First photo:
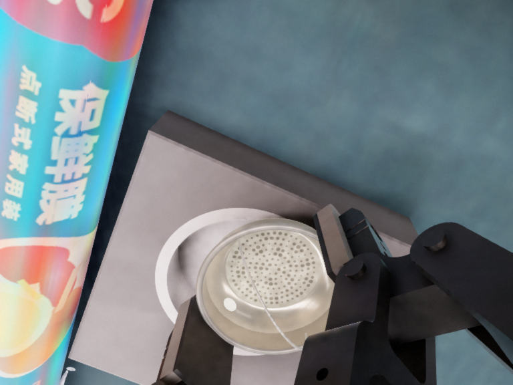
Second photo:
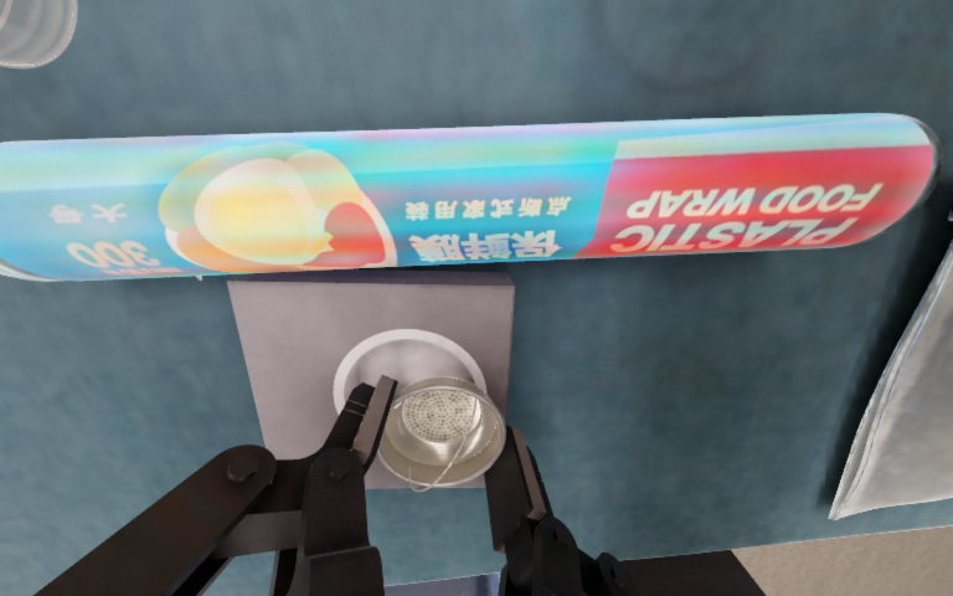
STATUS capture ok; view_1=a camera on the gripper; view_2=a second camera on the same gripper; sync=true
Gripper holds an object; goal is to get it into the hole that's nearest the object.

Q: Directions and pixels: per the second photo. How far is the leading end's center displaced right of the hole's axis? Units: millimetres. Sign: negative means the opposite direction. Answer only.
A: 14

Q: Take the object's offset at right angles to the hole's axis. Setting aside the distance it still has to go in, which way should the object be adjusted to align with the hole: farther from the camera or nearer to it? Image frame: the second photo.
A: Nearer

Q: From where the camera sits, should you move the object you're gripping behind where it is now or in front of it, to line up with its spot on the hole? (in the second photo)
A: In front

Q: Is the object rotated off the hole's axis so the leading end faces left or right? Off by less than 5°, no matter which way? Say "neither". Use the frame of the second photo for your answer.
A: neither

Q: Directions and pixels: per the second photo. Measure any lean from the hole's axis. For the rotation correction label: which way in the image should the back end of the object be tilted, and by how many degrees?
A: Left, 3°

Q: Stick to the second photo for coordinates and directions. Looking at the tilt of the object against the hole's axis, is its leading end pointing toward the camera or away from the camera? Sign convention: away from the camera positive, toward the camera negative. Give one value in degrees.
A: -2

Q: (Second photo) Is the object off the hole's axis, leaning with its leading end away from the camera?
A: no

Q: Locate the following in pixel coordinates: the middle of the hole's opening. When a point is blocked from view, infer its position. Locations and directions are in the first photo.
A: (243, 287)

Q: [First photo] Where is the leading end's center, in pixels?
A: (273, 268)

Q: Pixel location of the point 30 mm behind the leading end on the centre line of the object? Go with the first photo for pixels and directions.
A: (276, 324)

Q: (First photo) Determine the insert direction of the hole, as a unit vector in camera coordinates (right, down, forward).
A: [0.07, -0.42, 0.91]

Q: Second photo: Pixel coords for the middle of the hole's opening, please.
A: (411, 399)

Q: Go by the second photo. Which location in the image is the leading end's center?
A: (442, 412)

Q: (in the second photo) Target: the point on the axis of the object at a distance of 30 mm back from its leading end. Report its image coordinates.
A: (439, 476)

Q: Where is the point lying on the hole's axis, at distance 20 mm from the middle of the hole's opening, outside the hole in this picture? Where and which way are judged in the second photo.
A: (401, 433)

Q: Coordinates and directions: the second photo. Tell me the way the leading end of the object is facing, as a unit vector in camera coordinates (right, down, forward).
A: [-0.08, -0.35, 0.93]

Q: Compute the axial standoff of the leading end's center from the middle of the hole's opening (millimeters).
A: 1 mm

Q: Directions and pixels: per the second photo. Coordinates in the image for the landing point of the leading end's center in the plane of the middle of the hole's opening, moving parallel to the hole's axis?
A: (442, 410)

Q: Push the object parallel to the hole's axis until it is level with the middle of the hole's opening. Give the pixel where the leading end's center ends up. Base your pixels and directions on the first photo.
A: (273, 266)
